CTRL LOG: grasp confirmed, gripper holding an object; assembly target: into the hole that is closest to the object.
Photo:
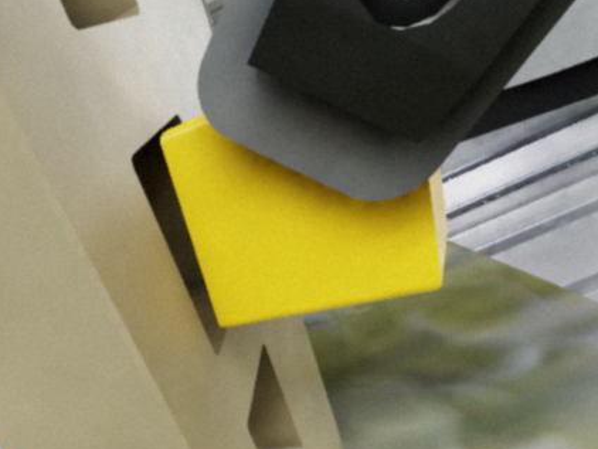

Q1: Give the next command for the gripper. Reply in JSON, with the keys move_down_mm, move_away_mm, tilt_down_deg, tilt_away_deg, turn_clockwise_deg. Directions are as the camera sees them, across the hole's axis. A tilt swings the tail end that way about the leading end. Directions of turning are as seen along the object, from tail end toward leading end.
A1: {"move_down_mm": 1.2, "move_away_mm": 1.2, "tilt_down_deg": -1, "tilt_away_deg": -1, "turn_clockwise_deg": -8}
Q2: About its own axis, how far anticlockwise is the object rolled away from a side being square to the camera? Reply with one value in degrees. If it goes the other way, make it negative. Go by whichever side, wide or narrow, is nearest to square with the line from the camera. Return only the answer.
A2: 12
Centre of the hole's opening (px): [197, 233]
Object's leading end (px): [208, 220]
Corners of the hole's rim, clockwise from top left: [129, 158], [178, 112], [241, 281], [217, 359]
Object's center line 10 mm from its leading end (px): [285, 198]
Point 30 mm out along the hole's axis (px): [461, 154]
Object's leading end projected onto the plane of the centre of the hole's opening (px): [192, 225]
